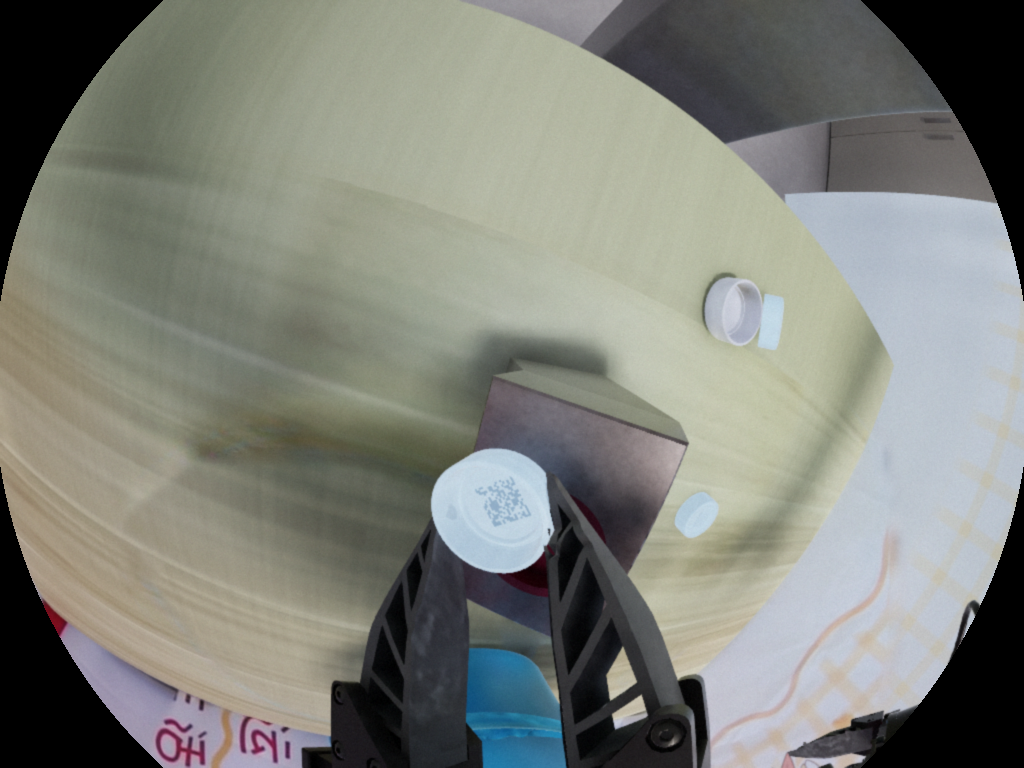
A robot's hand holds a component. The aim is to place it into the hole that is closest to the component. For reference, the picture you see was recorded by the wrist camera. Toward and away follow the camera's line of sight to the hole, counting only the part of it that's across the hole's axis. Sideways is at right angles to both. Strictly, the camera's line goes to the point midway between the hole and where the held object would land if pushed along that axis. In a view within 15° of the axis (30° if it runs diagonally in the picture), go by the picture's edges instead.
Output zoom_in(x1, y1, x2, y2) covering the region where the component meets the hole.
zoom_in(260, 270, 680, 690)
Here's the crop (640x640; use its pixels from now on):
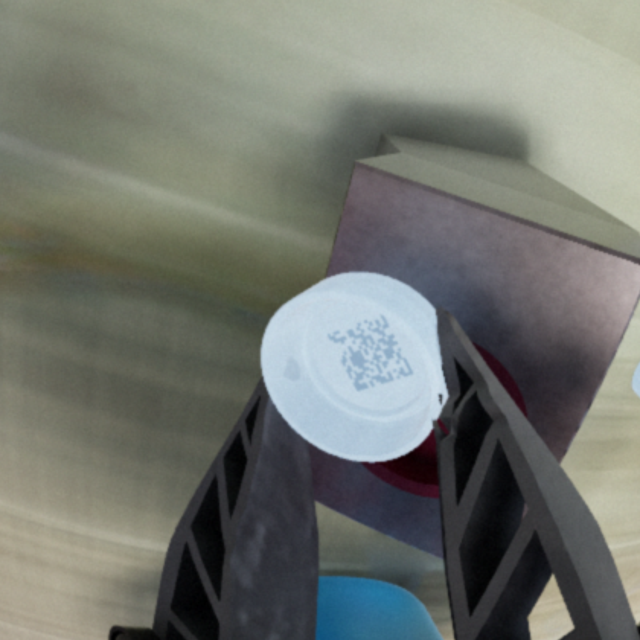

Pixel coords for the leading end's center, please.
[371, 352]

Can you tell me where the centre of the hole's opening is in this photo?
[425, 419]

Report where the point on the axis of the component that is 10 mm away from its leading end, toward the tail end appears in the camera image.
[350, 376]

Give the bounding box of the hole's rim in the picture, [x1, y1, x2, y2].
[348, 344, 508, 485]

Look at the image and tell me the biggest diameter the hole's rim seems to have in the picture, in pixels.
165 px

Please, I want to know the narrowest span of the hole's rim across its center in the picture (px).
135 px

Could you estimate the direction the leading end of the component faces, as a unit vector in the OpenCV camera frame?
[0.35, -0.11, 0.93]

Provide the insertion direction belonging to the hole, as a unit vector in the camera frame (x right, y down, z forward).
[0.36, -0.09, 0.93]

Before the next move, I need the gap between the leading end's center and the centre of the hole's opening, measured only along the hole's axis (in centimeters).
1.36 cm

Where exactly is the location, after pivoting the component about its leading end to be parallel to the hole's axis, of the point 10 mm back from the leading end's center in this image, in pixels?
[349, 375]

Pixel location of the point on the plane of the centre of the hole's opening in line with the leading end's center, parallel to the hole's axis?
[396, 327]

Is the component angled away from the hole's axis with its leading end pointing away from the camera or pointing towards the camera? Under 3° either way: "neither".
neither

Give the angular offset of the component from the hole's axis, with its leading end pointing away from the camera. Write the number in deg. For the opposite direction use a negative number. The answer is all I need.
-1

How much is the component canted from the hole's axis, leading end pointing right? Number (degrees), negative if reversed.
-1

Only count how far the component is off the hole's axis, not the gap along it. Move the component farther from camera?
Yes

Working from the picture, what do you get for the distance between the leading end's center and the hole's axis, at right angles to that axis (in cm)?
2.22 cm
